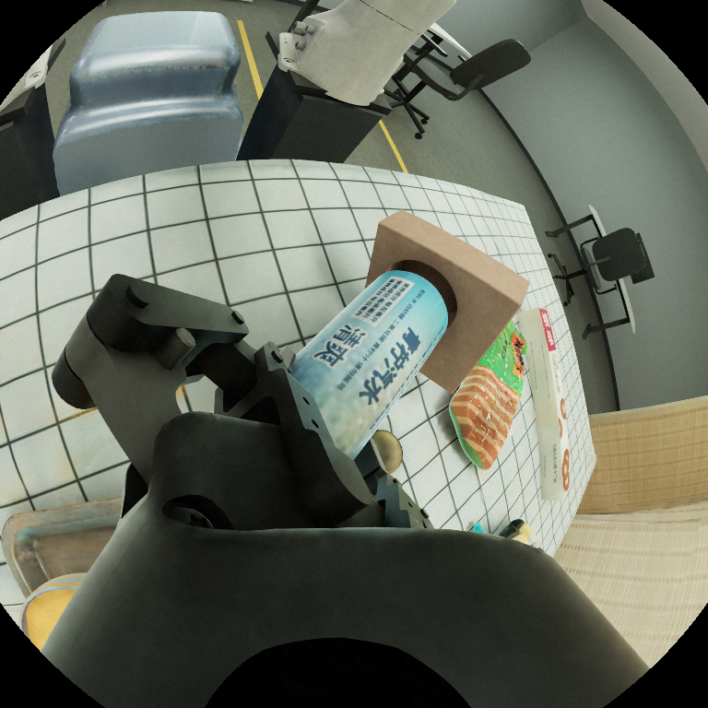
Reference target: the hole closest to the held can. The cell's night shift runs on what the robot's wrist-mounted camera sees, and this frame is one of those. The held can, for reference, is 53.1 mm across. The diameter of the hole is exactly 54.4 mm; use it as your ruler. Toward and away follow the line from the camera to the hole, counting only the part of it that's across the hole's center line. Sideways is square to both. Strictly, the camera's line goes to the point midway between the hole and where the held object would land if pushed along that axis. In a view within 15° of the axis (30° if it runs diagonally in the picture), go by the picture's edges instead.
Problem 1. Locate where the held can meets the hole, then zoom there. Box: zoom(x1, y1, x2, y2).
zoom(260, 150, 530, 420)
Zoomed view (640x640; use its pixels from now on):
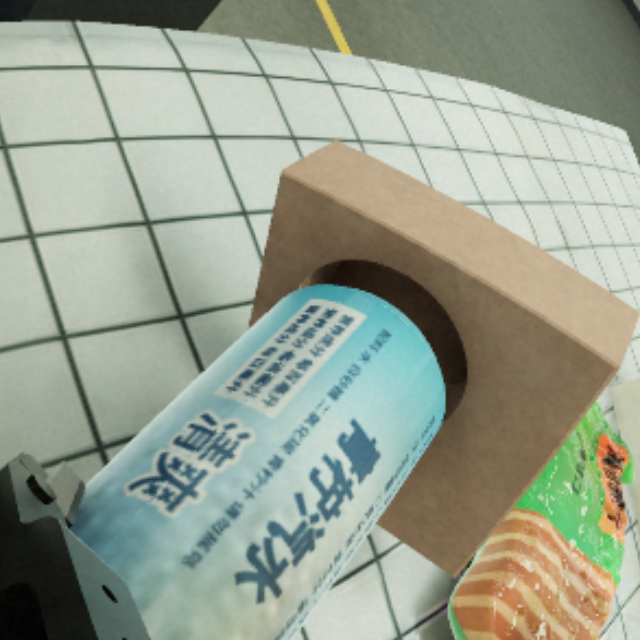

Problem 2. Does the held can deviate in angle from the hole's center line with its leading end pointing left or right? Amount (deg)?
2° left

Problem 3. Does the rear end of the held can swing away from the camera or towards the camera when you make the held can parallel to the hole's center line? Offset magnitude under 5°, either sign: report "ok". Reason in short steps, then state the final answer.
Leading end at (361, 363)
50 mm back along its center line: (255, 486)
If it were straight, that would be at (253, 478)
The difference has a component of 4.5 px away from the camera
At about 2.44 px/mm, that's 4.5 / 2.44 = 1.8 mm
Its rear end leans asin(1.8 / 50) = 2° that way, so its leading end points towards the camera
Answer: ok

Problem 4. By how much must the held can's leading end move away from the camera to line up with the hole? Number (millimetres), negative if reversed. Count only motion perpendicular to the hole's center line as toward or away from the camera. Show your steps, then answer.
Leading end at (361, 363), hole at (374, 350)
Gap along the axis ≈ 7.9 mm
Pushed straight in, it lands at (374, 348)
Its miss has a component of 1.7 px towards the camera
Scale that way ≈ 2.68 px/mm
Offset = 1.7 / 2.68 = 0.6 mm
Answer: 0.6

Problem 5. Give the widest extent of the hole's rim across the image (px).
199

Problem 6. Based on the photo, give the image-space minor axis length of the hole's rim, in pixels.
145

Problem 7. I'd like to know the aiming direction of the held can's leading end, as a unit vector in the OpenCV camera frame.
[0.59, -0.65, 0.49]

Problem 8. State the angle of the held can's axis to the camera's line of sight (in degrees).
46

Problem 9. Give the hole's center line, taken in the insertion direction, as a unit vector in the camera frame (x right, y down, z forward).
[0.60, -0.61, 0.52]
